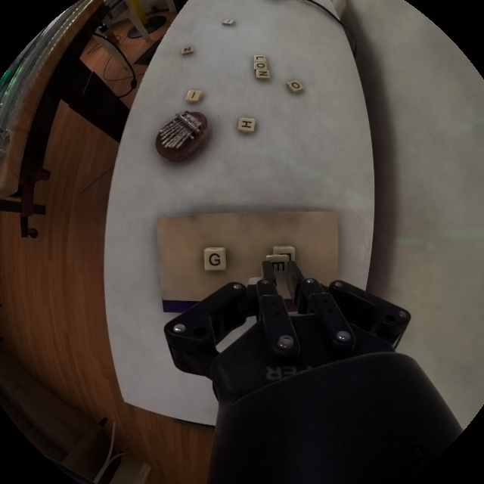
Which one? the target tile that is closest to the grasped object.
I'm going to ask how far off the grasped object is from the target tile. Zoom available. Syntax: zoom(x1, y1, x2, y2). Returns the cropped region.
zoom(230, 210, 330, 310)
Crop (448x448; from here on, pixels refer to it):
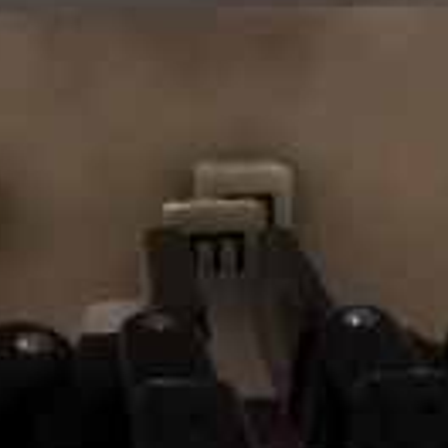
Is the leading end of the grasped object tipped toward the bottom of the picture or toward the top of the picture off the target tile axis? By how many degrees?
Can't tell exactly from this view: somewhere between 15 degrees up and 19 degrees down. I'd look again from closer, or from another side.
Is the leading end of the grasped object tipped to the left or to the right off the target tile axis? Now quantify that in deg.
Can't tell exactly from this view: somewhere between 13 degrees left and 21 degrees right. A closer look or another angle would help.
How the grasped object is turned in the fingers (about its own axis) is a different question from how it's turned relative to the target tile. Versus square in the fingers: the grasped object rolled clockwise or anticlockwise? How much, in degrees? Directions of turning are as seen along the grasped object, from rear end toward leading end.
Anticlockwise, 3 degrees
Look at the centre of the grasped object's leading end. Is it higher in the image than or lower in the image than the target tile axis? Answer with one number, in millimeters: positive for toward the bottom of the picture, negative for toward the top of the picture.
5.7
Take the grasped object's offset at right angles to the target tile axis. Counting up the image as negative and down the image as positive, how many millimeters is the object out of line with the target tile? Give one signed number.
+5.7 mm
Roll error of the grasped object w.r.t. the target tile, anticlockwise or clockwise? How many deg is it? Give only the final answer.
Anticlockwise, 1 degree
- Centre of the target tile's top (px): (248, 212)
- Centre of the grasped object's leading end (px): (210, 249)
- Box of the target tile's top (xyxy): [202, 165, 292, 260]
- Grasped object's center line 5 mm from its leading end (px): (214, 253)
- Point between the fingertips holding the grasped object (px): (213, 276)
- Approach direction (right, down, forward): [0.02, -0.03, 1.00]
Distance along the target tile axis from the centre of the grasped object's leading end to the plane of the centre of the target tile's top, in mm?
Unclear when looking along the axis: about 0 to 19 mm. A side view would help.
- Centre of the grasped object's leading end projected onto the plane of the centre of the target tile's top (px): (201, 239)
